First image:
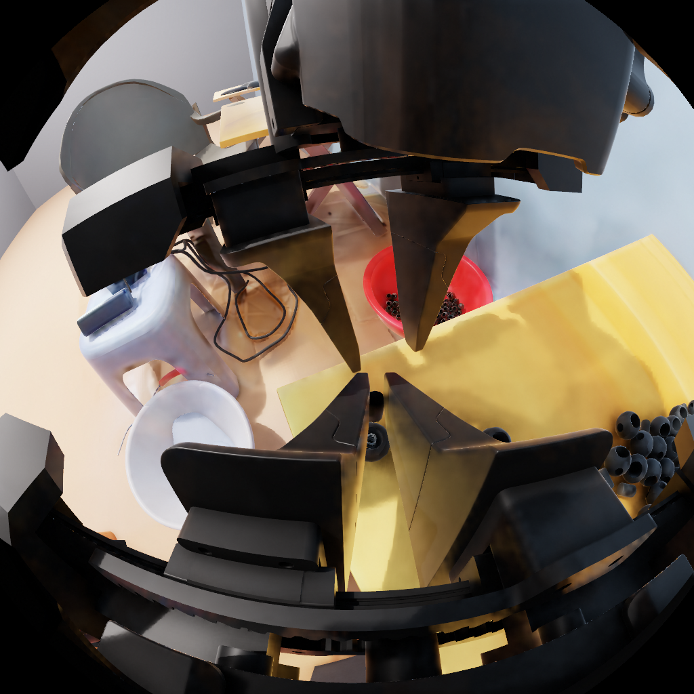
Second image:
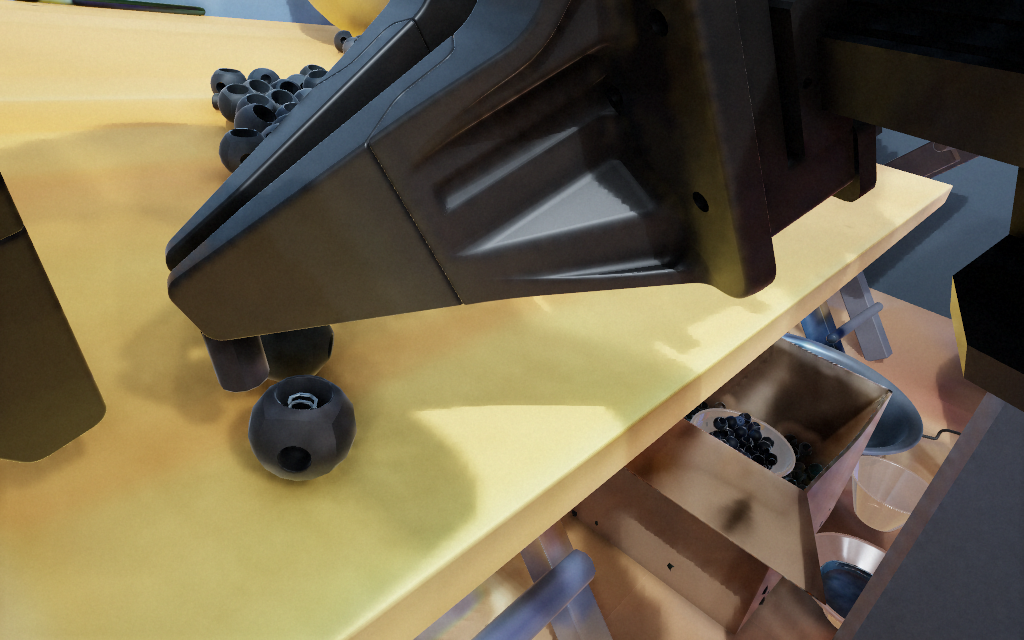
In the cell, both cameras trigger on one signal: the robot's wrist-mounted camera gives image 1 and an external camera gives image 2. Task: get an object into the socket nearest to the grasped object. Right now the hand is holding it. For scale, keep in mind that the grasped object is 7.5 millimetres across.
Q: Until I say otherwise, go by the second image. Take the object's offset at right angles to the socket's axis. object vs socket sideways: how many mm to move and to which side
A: 9.2 mm, right
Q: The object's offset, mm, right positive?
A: -9.2 mm
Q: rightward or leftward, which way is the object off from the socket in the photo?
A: leftward
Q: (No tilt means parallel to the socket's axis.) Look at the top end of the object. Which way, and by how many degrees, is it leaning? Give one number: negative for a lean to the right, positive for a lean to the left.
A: +13°
